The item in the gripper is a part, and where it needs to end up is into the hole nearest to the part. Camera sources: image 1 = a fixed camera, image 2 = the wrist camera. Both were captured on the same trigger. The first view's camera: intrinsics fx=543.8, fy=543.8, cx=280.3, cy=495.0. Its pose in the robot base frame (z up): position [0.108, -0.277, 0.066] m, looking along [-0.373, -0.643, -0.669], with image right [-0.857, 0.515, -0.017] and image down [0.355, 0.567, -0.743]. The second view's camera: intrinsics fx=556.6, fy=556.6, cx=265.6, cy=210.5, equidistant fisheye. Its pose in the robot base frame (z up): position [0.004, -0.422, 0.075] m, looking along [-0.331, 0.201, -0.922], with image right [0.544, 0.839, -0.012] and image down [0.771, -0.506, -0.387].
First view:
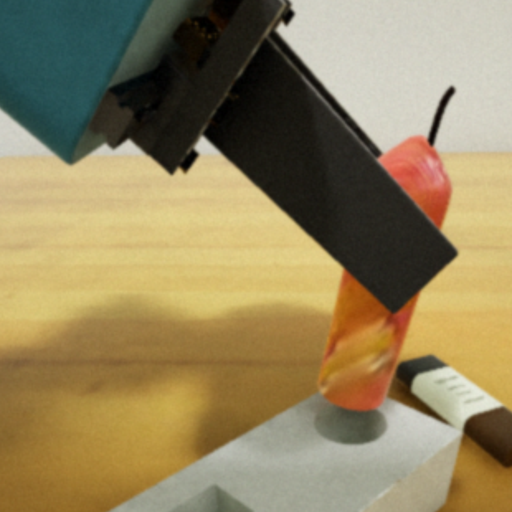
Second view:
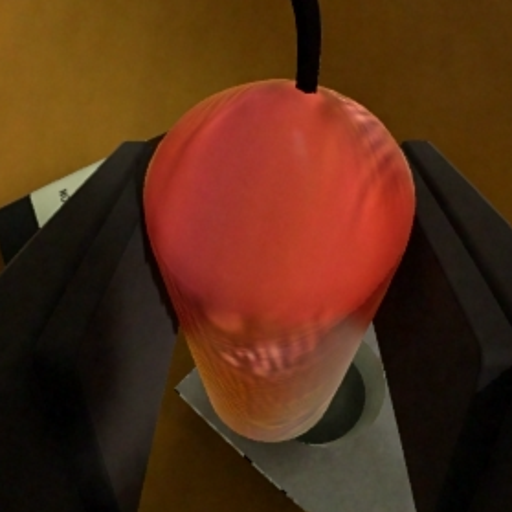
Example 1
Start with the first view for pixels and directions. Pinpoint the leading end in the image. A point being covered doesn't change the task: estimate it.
(351, 391)

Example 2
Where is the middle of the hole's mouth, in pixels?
(350, 422)

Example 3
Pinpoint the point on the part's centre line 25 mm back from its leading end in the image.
(368, 329)

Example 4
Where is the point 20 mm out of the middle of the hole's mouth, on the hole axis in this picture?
(354, 374)

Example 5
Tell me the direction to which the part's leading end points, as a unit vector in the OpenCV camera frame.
[-0.15, 0.72, 0.67]

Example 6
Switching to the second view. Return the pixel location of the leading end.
(270, 381)

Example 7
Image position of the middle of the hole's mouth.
(324, 386)

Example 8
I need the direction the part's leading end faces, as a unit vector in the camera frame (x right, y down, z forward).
[0.00, 0.54, 0.84]

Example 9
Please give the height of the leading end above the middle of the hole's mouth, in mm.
6.1

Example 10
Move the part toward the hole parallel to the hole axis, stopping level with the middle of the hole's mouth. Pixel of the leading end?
(270, 383)

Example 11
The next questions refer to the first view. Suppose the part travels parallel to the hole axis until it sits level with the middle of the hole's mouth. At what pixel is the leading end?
(350, 405)

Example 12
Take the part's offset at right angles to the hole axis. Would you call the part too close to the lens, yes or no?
No

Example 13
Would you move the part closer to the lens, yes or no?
Yes

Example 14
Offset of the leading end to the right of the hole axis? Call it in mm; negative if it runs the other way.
-0.6

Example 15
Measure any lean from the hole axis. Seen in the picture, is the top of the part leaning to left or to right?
right

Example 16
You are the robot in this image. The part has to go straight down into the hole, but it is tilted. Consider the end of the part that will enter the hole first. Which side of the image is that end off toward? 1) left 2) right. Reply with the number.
1

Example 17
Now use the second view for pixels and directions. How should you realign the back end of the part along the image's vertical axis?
Tilt it down

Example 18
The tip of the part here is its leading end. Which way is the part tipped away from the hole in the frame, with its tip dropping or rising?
dropping
